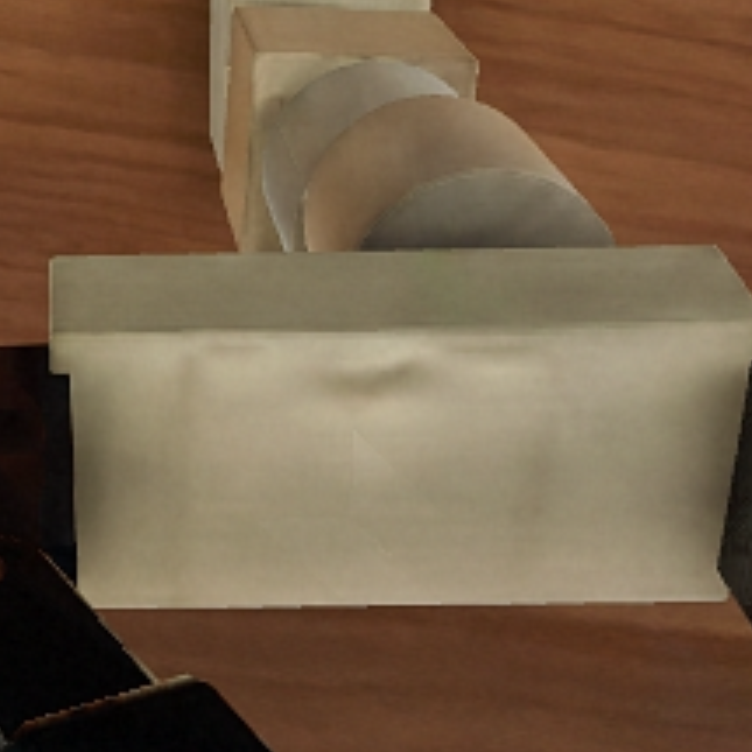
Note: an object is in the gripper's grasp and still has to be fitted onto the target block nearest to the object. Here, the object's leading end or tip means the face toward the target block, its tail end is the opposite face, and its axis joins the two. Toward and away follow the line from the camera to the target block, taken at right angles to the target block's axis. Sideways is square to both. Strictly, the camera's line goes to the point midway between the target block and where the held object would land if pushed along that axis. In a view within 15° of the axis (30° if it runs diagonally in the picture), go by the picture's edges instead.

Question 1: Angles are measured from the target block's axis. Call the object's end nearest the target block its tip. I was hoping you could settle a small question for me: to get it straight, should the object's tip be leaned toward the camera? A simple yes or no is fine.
No
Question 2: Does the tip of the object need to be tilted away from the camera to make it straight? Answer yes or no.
yes
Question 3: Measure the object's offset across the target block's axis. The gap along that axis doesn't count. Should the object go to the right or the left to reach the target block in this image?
The right
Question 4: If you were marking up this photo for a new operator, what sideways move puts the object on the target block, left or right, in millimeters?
Right, 12.7 mm
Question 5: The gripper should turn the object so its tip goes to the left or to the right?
So the tip goes to the left.
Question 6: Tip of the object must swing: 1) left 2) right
1
